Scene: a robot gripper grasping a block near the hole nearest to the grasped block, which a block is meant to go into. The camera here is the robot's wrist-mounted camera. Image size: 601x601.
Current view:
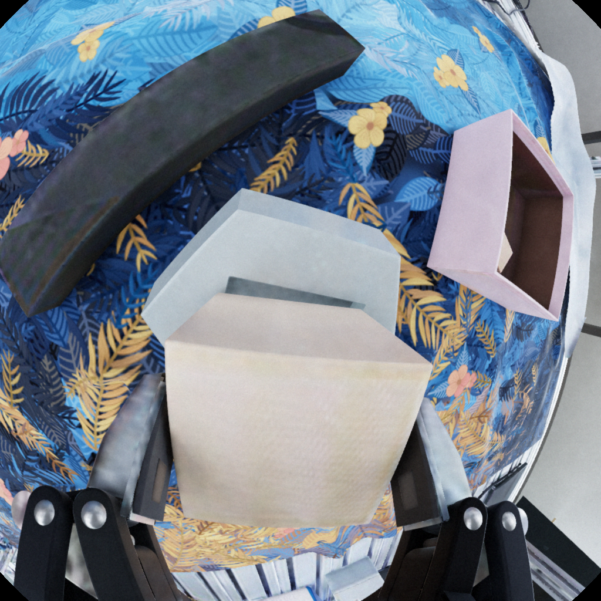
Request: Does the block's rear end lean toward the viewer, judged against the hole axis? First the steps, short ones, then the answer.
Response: If it were straight, the block would be seen about 54° from end-on
It's seen about 25° from end-on
Its rear end leans 54 - 25 = 29° toward the viewer, so its leading end points away from the viewer
Answer: yes
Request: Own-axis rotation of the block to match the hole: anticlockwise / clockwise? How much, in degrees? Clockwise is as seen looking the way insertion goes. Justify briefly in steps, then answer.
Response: Across its leading end, its midline runs from (213, 361) to (348, 374)
Matched to the hole, that would run from (214, 351) to (345, 382)
So it's rolled about 9° anticlockwise
Answer: clockwise, 9 degrees
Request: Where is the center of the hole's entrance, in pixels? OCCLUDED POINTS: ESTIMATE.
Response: (280, 340)
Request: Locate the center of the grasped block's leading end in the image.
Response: (281, 369)
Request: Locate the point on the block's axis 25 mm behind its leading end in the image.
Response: (284, 399)
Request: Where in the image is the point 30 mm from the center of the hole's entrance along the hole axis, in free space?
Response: (286, 395)
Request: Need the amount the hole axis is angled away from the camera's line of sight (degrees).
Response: 48 degrees
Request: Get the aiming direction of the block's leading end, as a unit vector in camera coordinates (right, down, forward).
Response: [-0.10, -0.19, 0.98]
